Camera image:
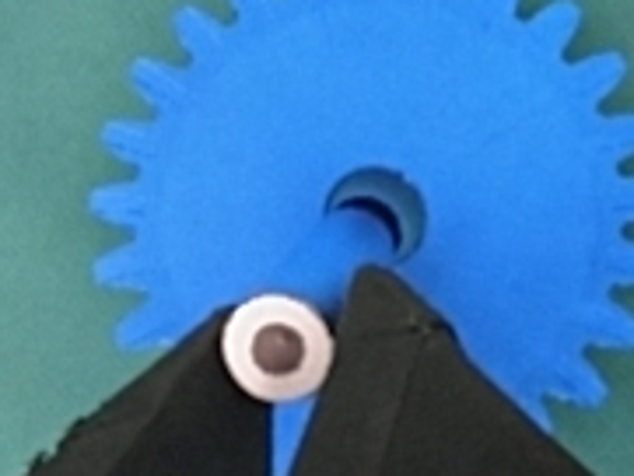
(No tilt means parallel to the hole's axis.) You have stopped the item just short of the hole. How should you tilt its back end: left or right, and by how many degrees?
Right, 10°

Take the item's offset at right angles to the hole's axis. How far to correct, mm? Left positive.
-3.7 mm

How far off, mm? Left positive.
3.7 mm

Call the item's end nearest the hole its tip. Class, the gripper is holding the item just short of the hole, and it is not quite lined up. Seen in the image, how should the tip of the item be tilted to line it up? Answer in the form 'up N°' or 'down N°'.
down 14°

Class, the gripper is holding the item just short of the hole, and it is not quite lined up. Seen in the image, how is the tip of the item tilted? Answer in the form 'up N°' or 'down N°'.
up 14°

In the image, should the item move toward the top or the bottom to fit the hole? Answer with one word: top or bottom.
top
